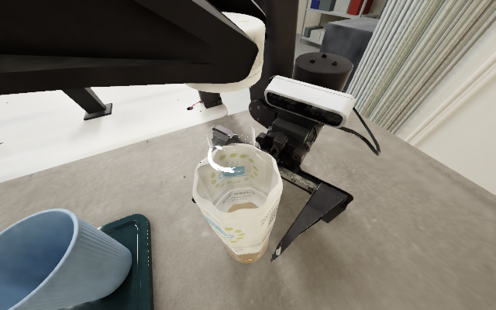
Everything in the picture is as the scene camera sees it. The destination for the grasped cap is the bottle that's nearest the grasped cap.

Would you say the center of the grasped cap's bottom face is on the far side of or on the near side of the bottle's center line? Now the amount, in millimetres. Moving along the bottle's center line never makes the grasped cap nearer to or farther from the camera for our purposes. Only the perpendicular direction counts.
Far side, 1 mm
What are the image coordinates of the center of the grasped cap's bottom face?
(221, 72)
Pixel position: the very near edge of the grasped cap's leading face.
(224, 93)
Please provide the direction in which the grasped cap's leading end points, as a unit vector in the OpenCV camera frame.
[-0.03, 0.64, 0.77]
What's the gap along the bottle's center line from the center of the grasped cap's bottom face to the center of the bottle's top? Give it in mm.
29 mm
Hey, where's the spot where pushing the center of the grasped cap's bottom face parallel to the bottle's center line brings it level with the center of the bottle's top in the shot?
(230, 132)
